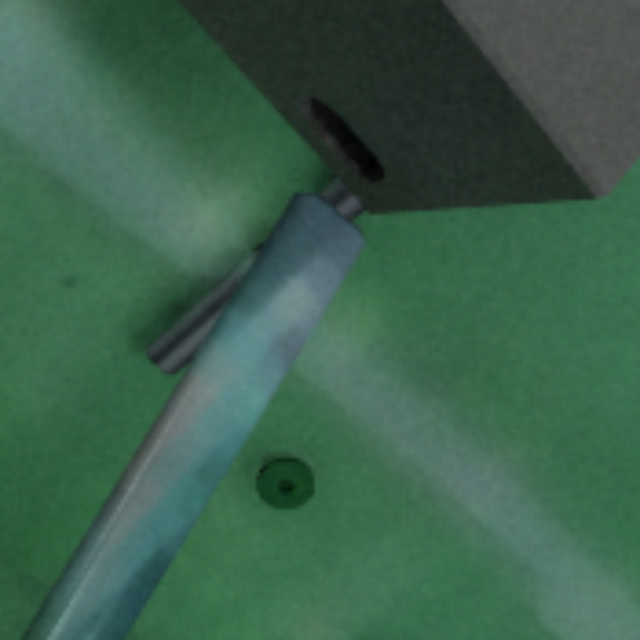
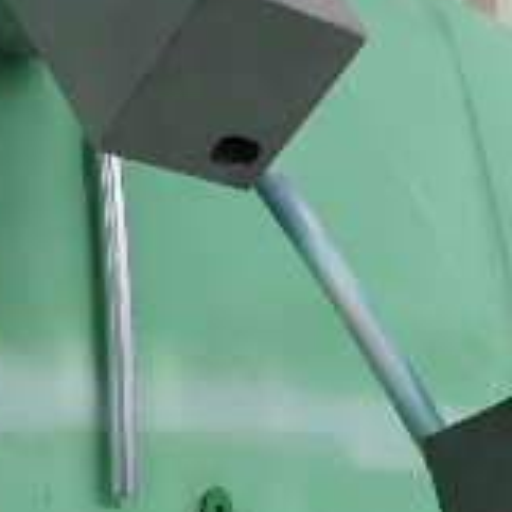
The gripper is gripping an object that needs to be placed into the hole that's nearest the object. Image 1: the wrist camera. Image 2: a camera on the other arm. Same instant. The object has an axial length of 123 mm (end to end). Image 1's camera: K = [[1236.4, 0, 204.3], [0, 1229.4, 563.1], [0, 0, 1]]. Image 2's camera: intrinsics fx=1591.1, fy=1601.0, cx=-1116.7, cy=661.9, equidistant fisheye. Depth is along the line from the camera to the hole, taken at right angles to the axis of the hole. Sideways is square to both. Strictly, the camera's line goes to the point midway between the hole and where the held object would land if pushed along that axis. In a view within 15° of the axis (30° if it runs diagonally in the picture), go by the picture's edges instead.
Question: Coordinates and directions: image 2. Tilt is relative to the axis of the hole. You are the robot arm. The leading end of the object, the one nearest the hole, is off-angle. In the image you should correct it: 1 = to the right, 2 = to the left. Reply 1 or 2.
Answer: 1

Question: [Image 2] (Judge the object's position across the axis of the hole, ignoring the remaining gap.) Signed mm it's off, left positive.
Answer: -3 mm
